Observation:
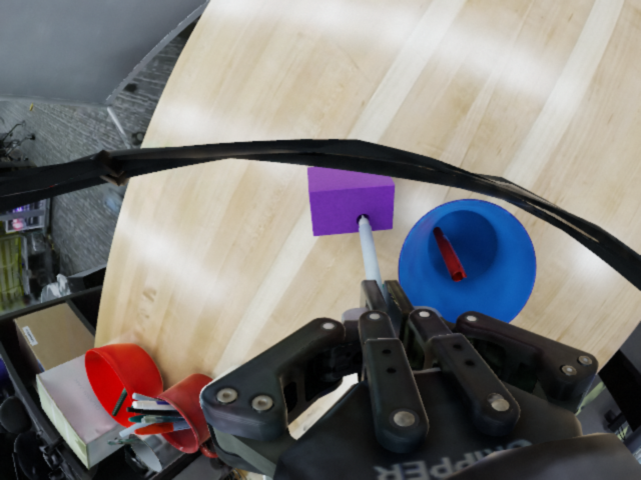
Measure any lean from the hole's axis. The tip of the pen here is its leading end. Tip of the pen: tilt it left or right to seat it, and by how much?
Left by 4°

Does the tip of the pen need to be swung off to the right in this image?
No.

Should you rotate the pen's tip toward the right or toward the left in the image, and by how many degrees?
Toward the left, 4°

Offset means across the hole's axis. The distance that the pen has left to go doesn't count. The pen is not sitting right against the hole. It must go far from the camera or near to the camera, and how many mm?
Far from the camera, by 5 mm.

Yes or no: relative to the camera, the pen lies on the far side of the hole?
No

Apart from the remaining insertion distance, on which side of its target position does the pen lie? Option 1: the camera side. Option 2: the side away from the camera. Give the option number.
1

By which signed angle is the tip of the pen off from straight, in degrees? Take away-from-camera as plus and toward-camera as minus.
-5°

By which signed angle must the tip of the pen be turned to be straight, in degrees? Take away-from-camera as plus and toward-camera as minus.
+5°

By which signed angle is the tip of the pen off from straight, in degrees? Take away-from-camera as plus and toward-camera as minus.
-5°
